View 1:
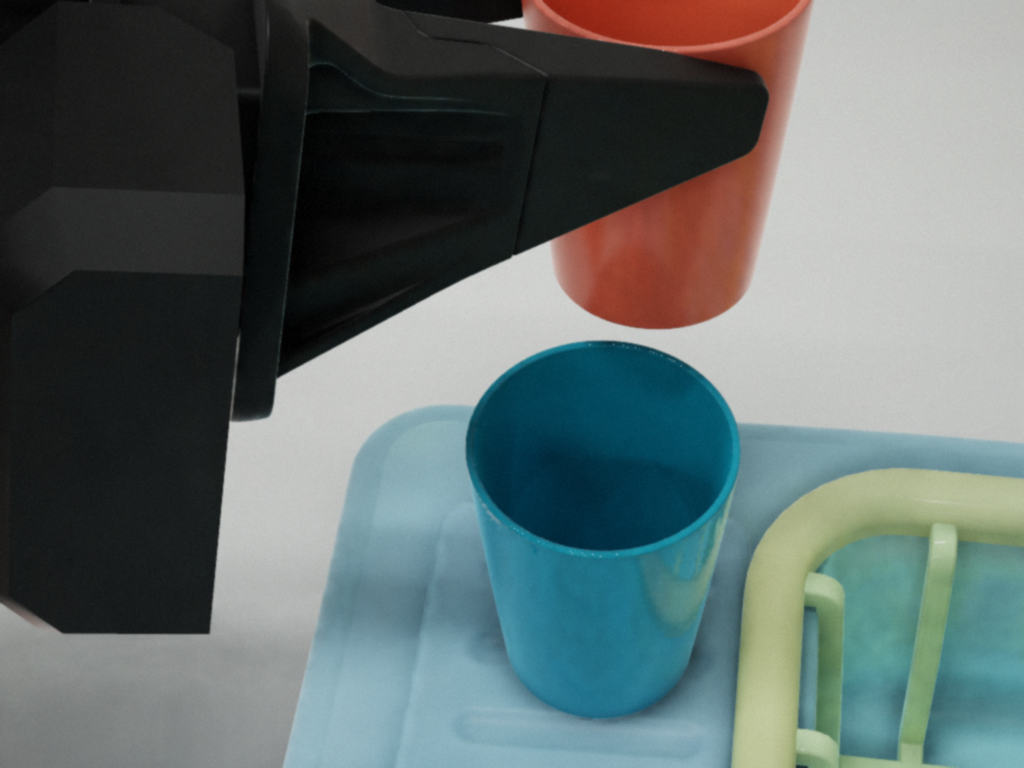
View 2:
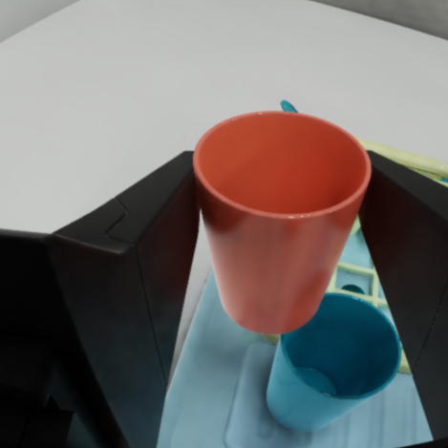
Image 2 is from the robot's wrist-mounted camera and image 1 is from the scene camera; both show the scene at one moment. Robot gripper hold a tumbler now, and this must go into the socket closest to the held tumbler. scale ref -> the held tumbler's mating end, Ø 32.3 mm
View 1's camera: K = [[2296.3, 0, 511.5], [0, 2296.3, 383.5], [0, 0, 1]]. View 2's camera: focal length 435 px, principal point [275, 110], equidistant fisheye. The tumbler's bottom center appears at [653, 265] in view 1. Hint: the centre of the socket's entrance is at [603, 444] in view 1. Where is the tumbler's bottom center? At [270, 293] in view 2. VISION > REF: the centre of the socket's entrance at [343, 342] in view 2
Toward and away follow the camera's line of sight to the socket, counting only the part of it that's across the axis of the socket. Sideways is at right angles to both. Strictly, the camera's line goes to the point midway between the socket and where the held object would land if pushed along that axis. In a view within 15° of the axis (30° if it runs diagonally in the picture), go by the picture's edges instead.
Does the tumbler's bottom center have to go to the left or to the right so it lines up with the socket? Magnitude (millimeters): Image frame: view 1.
6.8 mm left

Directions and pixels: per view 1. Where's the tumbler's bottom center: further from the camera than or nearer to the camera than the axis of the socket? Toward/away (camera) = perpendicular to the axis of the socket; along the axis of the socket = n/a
further

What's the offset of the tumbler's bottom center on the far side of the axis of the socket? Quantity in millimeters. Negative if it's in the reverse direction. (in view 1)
26.8

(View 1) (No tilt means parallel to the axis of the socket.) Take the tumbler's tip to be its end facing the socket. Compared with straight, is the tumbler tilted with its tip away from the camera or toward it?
It's tilted with its tip toward the camera.

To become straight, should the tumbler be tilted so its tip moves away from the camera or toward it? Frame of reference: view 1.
It should be tilted so its tip moves away from the camera.
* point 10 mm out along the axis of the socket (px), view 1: [603, 401]
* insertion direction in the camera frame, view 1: [0.02, 0.64, 0.77]
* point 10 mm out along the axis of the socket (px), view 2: [353, 327]
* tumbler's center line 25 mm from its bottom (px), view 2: [275, 239]
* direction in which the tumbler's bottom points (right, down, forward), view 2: [-0.06, 0.86, 0.50]
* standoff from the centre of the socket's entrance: 10.1 mm
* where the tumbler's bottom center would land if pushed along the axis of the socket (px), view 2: [264, 310]
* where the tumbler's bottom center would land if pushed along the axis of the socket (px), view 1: [651, 309]
